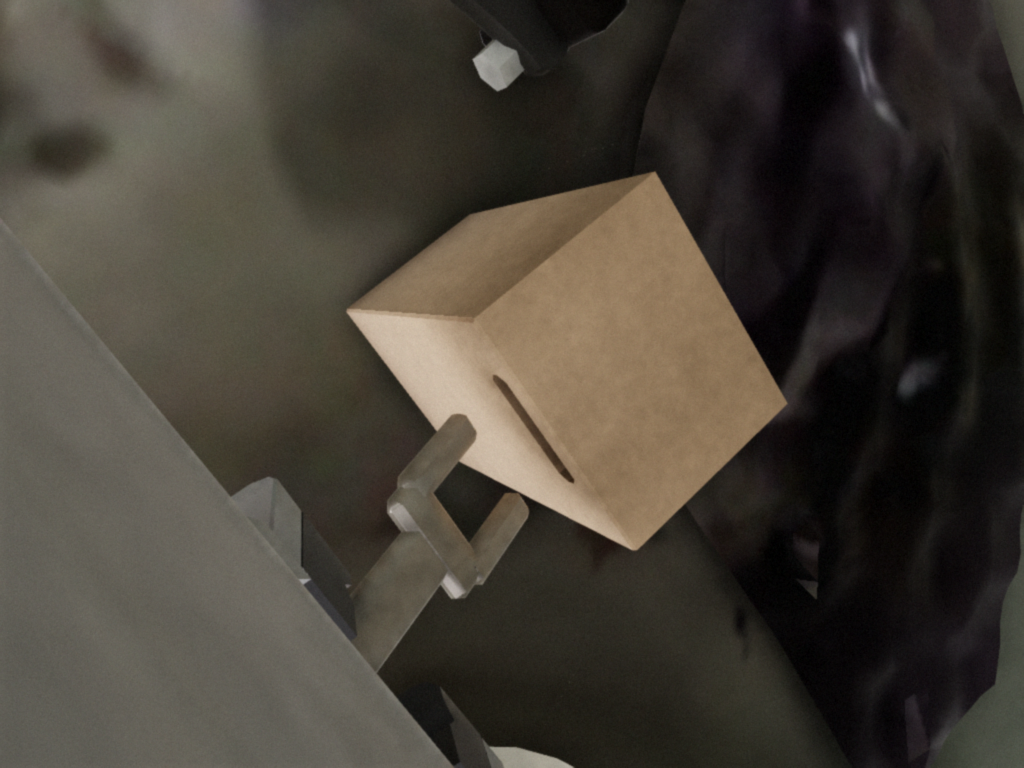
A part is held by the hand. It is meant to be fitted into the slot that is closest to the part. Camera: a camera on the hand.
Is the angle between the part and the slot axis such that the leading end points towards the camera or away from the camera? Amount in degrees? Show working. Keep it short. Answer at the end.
If it were straight, the part would be seen about 79° from end-on
It's seen about 54° from end-on
Its tail end leans 79 - 54 = 25° towards the camera, so its leading end points away from the camera
=> away, 25°
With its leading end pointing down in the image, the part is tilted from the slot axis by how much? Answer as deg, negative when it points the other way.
-9
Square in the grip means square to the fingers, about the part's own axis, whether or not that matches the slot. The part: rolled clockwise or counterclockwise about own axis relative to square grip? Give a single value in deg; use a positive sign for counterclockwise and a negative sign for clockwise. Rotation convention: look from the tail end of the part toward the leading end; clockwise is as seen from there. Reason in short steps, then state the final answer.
Across its leading end, its midline runs from (458, 409) to (528, 512)
Square in the fingers, that would run from (458, 409) to (528, 512)
So it's rolled about 0°
=> 0
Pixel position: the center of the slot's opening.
(534, 430)
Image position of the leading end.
(494, 462)
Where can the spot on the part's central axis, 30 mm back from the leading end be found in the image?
(376, 617)
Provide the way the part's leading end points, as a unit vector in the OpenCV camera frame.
[0.48, -0.58, 0.66]
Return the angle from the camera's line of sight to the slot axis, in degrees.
76°
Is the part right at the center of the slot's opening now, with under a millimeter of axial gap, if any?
no
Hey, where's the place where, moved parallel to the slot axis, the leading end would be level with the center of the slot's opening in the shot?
(532, 428)
